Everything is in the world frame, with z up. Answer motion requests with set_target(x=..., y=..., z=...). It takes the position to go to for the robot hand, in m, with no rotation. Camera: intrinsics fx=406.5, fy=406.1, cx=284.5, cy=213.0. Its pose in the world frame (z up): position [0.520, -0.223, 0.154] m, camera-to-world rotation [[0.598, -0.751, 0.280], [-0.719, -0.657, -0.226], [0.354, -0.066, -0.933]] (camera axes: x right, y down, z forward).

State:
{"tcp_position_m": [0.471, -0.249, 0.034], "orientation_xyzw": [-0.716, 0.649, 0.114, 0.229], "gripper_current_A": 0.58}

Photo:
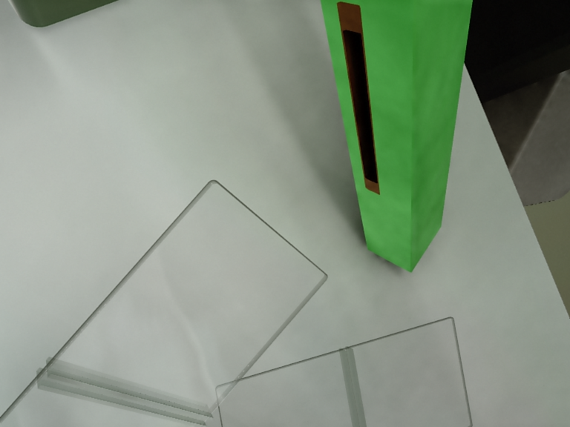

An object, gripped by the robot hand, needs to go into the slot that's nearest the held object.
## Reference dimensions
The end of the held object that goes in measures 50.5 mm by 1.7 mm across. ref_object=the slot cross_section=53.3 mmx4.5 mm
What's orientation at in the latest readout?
[-0.716, 0.649, 0.114, 0.229]

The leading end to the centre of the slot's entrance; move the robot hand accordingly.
set_target(x=0.506, y=-0.246, z=0.042)
